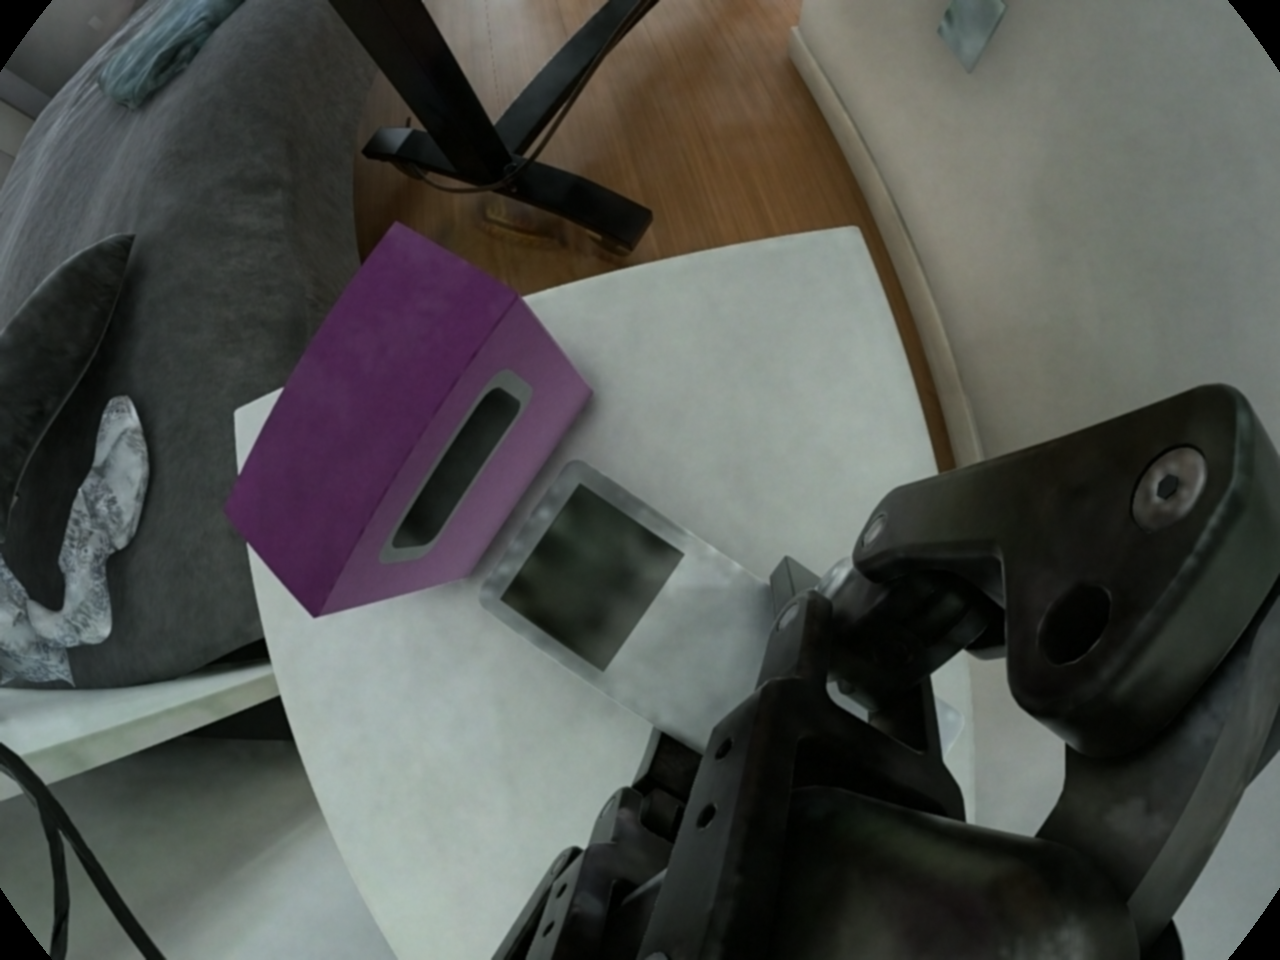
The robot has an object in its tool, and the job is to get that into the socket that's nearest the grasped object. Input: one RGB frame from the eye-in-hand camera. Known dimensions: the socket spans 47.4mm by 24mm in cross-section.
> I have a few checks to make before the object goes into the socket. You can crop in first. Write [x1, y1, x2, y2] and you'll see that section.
[300, 220, 830, 750]
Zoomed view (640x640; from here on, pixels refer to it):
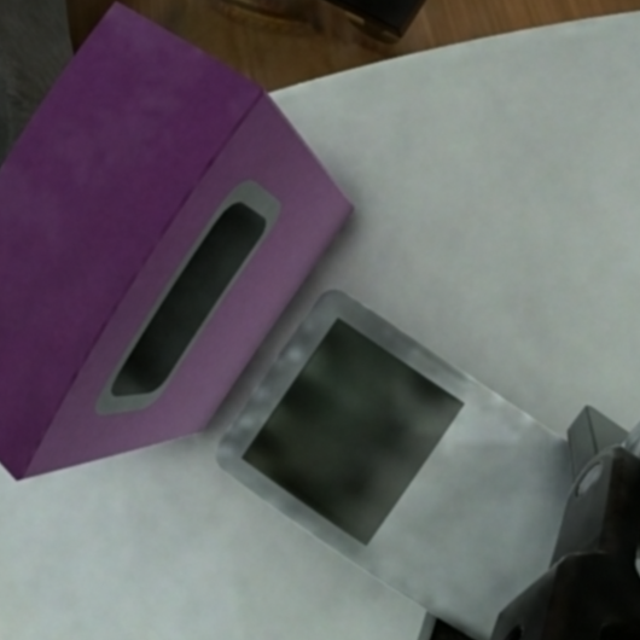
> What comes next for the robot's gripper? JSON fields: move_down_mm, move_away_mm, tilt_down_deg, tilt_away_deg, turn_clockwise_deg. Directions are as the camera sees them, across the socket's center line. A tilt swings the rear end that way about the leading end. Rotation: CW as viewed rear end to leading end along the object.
{"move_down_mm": -0.4, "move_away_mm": 0.3, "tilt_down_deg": 2, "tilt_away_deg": -1, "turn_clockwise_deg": -7}
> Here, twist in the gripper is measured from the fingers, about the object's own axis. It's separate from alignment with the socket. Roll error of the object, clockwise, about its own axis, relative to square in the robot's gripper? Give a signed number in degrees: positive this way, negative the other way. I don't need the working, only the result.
20
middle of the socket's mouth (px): [189, 304]
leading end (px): [273, 372]
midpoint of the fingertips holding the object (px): [547, 522]
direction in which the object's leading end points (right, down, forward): [-0.83, -0.56, 0.09]
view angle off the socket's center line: 67 degrees
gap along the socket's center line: 23.2 mm
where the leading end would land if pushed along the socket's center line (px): [188, 305]
